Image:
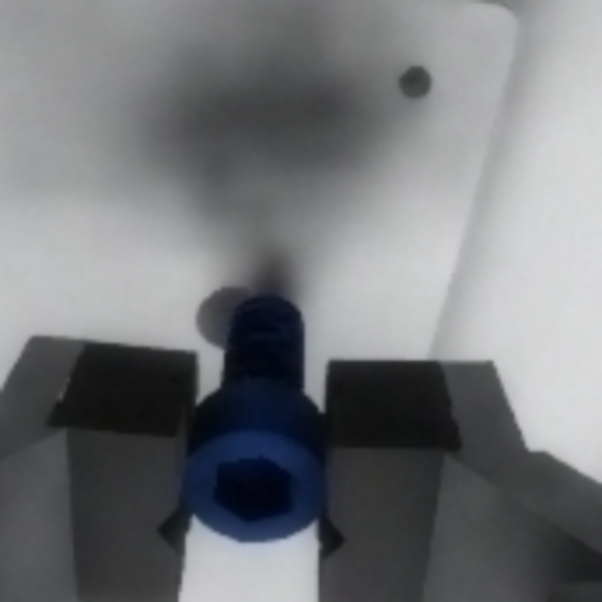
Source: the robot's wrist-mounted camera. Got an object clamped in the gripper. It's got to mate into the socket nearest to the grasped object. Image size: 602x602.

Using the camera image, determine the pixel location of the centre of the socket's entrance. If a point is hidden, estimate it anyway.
(234, 319)

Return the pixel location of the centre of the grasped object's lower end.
(266, 325)

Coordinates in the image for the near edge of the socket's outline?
(229, 288)

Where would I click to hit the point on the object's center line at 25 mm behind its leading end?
(256, 466)

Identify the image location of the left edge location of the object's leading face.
(229, 327)

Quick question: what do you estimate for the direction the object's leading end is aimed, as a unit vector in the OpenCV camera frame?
[0.00, -0.23, 0.97]

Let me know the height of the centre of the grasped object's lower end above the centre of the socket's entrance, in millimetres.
2.8 mm

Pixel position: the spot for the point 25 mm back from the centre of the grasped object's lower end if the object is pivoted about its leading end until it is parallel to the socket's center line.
(291, 480)

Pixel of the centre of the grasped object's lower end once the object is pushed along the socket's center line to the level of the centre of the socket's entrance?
(264, 311)

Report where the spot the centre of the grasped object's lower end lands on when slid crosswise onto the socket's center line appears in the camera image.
(235, 333)

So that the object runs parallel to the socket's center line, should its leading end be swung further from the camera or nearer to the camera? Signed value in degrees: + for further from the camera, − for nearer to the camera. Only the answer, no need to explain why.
-4.5

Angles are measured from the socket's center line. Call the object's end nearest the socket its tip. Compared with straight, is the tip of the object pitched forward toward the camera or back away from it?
The tip is pitched back away from the camera.

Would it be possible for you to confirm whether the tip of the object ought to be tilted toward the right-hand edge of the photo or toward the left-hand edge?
It ought to be tilted toward the left-hand edge.

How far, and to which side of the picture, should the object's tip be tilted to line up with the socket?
6.4° to the left

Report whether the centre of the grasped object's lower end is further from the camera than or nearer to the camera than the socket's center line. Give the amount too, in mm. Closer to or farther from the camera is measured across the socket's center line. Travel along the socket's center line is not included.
Nearer, 0.6 mm
